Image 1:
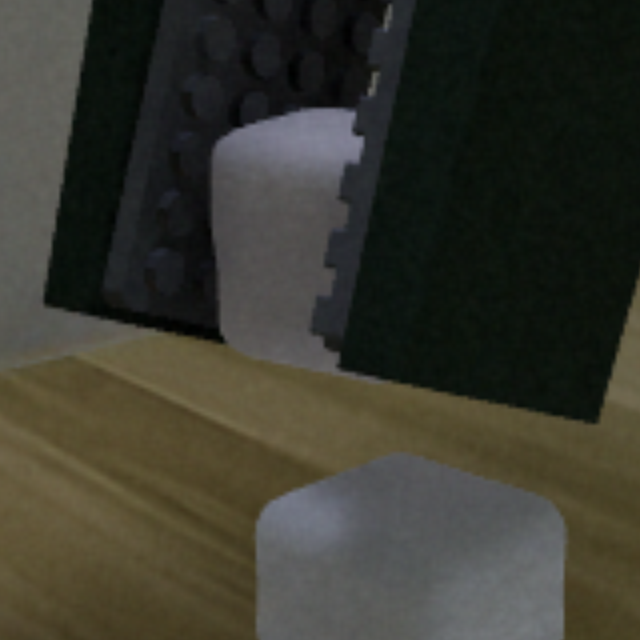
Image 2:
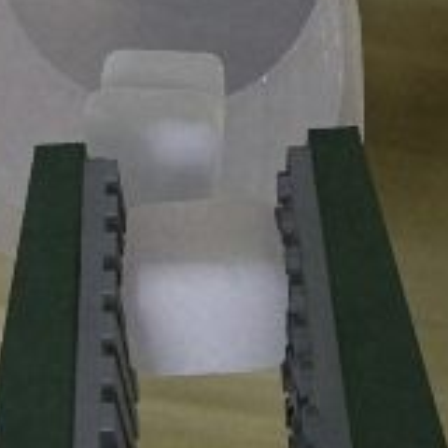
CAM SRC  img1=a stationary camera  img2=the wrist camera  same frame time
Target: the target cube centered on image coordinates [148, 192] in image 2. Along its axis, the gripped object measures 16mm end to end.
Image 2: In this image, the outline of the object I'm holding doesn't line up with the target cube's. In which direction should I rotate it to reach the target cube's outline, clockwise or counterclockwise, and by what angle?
Clockwise, 7°.

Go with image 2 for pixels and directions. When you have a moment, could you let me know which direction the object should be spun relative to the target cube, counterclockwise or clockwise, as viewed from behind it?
Clockwise

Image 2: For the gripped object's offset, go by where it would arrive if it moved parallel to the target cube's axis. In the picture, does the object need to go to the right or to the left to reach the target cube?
It needs to go to the left.

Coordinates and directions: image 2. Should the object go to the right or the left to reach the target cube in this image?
The left

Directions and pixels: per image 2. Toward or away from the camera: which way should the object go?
Toward the camera

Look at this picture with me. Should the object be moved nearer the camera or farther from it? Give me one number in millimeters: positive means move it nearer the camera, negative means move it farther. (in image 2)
+1.4 mm
